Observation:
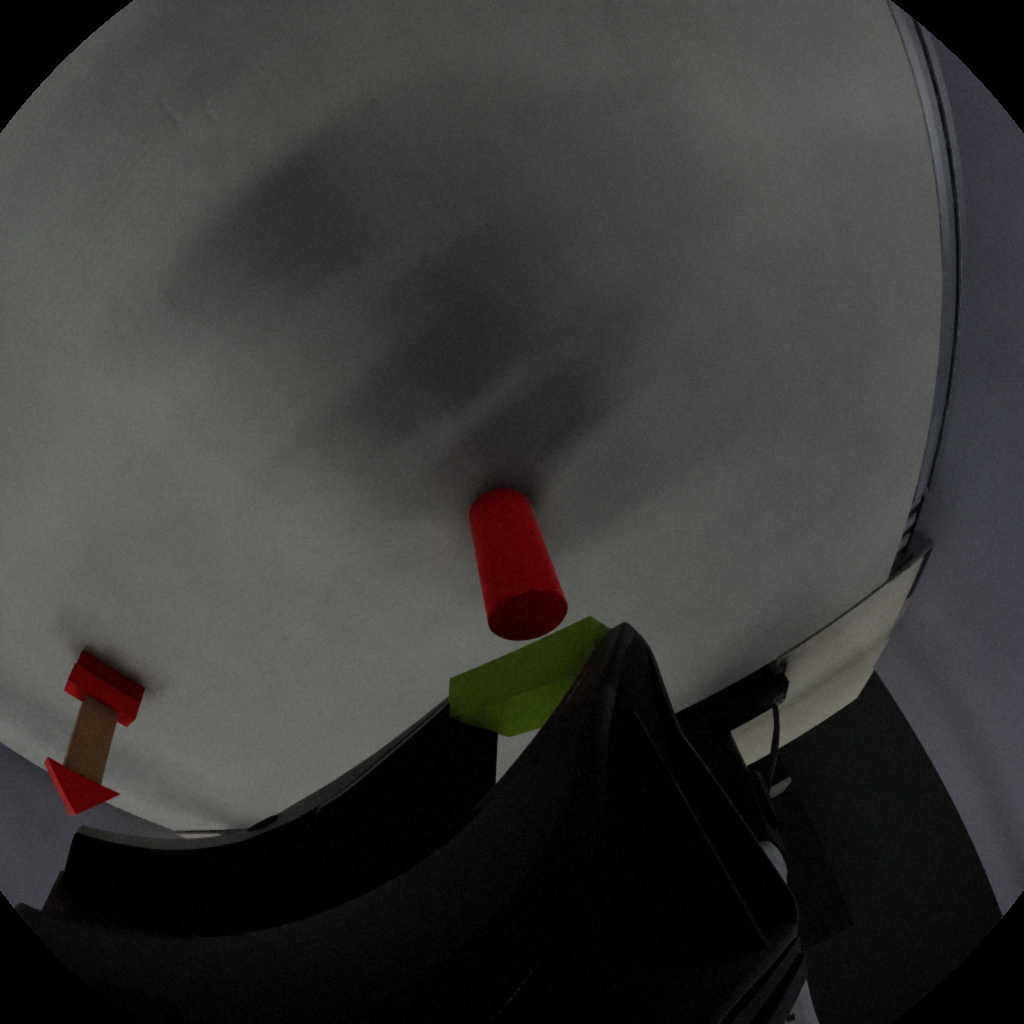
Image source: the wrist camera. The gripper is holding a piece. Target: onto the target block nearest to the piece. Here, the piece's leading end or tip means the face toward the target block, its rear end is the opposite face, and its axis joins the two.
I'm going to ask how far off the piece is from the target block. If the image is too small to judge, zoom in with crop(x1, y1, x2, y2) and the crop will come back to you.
crop(400, 490, 700, 790)
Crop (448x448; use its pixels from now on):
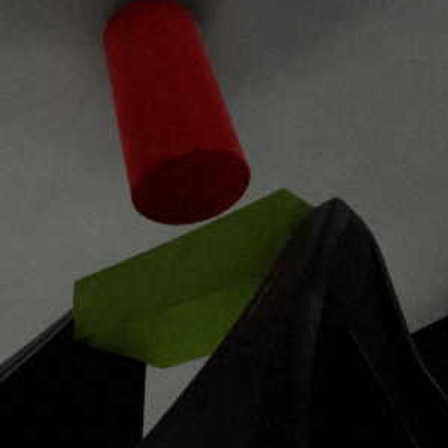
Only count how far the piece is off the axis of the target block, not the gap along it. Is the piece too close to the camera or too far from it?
Too far
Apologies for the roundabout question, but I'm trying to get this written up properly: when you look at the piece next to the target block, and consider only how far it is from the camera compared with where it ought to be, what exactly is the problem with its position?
It's too far from the camera
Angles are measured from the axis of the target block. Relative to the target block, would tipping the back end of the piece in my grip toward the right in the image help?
Yes
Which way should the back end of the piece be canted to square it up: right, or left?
It should be canted right.
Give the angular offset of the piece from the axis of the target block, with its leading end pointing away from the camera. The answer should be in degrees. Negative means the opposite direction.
-4.1
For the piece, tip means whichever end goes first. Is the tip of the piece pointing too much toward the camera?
Yes
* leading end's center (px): [212, 262]
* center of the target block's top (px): [192, 190]
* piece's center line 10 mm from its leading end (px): [215, 311]
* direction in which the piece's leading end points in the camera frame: [-0.02, -0.70, 0.72]
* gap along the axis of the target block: 16.4 mm
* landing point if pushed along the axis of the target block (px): [194, 195]
